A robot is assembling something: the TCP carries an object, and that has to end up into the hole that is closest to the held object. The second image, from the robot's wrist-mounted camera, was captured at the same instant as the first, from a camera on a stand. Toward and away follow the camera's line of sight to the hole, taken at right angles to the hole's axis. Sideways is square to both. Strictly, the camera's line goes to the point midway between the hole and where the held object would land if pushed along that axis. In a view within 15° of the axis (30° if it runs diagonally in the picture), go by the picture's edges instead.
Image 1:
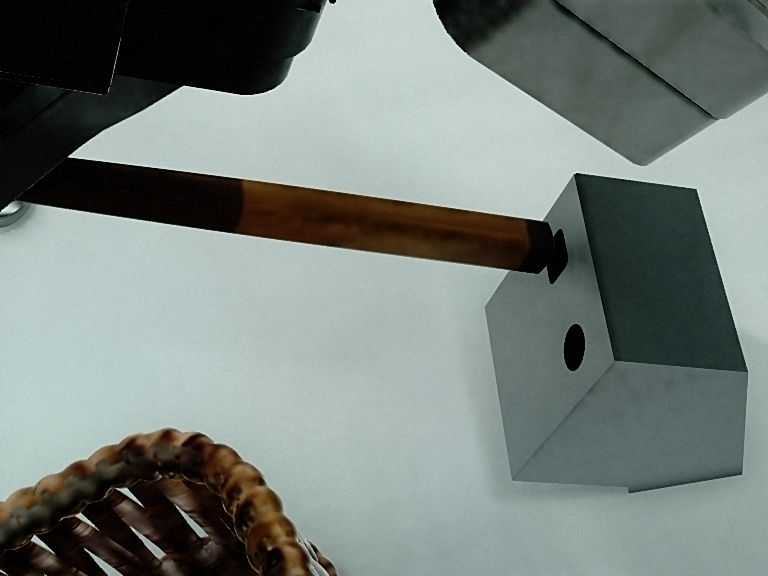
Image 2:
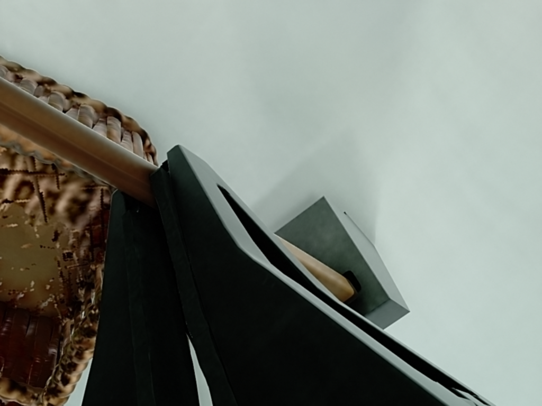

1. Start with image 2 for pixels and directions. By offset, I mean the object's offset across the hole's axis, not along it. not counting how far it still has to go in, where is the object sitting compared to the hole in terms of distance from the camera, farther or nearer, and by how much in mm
nearer, 2.6 mm

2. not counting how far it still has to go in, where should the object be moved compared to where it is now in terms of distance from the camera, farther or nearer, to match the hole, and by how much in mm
farther, 2.6 mm

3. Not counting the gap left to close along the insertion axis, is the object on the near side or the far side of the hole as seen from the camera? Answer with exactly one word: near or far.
near

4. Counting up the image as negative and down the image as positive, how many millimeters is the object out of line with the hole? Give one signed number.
+2.5 mm

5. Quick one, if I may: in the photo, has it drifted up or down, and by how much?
Down, 2.5 mm
